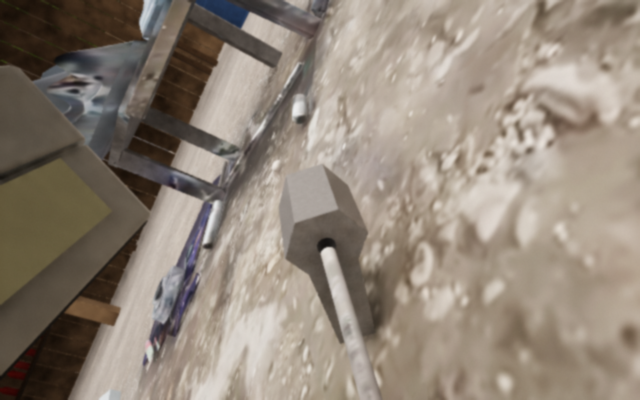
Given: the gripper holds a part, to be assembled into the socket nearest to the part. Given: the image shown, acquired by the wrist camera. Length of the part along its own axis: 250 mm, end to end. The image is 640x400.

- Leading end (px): (328, 252)
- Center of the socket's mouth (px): (326, 246)
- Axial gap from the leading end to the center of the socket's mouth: 9 mm
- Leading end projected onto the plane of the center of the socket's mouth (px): (325, 243)
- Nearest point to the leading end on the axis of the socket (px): (329, 255)
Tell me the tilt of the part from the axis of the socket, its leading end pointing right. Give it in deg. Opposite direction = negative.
-1
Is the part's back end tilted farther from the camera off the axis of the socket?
Yes
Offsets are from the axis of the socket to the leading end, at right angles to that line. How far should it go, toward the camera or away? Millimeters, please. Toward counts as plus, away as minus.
-2 mm
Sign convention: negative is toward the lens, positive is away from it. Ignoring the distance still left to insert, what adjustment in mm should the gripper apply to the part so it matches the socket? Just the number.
2
